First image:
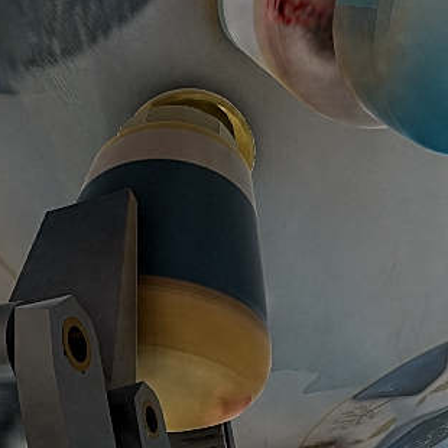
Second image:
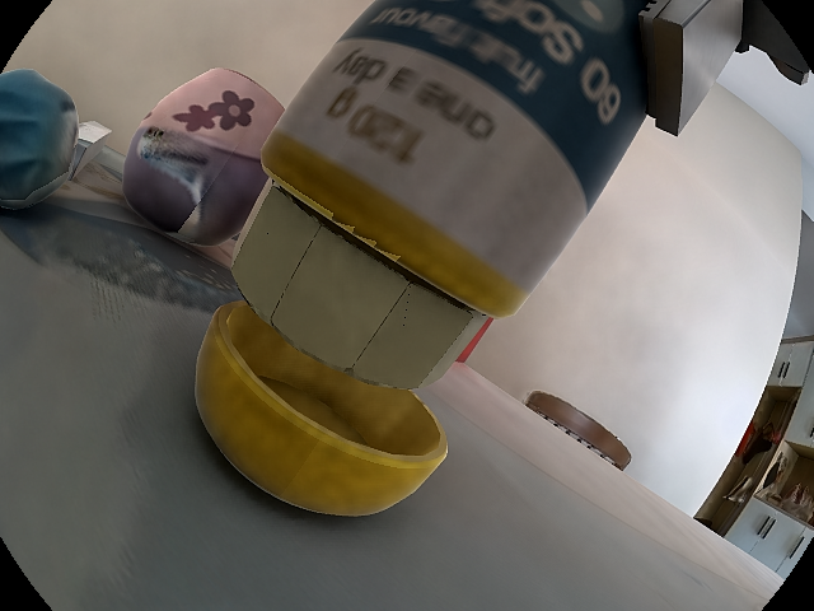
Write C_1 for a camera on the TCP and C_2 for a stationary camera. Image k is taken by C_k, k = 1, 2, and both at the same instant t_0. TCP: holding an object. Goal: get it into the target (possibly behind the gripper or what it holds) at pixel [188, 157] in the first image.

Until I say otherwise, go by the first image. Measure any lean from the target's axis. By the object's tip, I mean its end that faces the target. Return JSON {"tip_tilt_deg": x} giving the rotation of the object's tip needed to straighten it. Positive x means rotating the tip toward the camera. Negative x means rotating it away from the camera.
{"tip_tilt_deg": -11}
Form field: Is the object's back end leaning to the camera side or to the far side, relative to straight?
The back end leans 11° to the far side.
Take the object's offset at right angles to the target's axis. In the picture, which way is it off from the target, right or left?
left
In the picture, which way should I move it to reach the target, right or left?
right
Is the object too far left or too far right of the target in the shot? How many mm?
Left, 6.1 mm
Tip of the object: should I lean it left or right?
Left.
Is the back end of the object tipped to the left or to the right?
left
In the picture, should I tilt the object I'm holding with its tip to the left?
Yes
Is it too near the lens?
Yes
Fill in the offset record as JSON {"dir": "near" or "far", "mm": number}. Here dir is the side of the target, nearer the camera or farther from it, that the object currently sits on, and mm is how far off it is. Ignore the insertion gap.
{"dir": "near", "mm": 4.9}
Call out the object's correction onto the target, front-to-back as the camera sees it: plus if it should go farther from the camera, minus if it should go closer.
+4.9 mm
